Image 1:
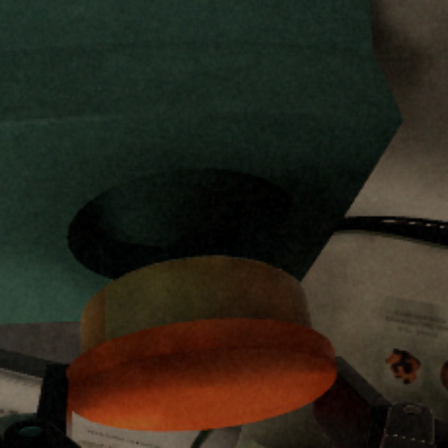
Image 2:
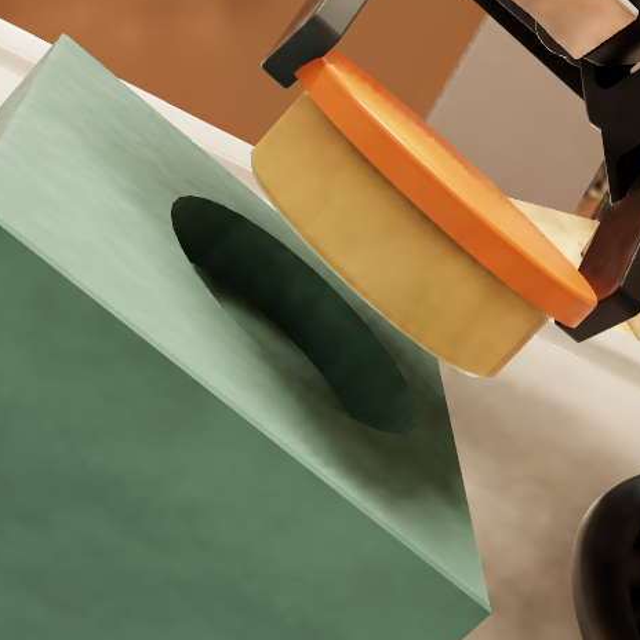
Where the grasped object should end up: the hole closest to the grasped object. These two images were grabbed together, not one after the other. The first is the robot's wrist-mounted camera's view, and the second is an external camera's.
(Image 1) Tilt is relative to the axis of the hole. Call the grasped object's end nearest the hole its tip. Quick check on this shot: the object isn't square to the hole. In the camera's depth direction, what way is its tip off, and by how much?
Away from the camera, 4°
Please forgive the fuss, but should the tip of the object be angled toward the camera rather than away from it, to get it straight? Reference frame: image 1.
Yes
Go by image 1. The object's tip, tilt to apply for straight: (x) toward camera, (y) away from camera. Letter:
x
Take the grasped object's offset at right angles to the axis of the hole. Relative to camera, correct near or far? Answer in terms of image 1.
Near
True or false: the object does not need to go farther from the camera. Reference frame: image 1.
True
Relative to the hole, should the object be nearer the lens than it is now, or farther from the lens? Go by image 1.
Nearer
